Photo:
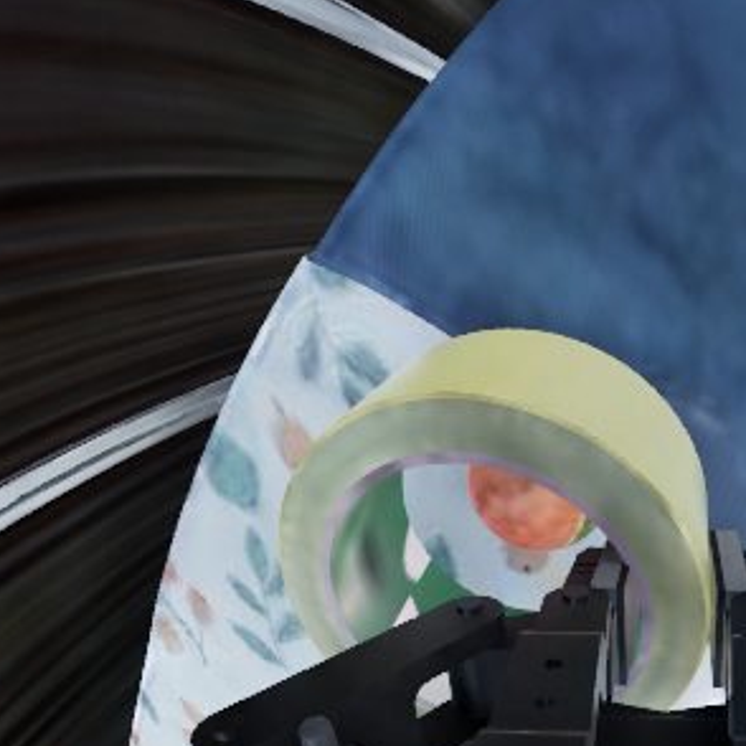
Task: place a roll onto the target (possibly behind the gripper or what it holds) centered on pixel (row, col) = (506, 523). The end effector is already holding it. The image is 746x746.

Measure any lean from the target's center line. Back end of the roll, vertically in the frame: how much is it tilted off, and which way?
7°, down

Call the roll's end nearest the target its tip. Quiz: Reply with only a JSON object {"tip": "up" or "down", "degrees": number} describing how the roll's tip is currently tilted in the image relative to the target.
{"tip": "up", "degrees": 7}

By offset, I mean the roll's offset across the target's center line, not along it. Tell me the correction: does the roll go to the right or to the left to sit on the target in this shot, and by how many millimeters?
To the left, 2 millimeters

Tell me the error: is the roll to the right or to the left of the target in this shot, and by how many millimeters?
To the right, 2 millimeters

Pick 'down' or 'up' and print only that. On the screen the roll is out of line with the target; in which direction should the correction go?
down

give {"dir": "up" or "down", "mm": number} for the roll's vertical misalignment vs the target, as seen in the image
{"dir": "up", "mm": 3}

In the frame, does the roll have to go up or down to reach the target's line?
It has to go down in the frame.
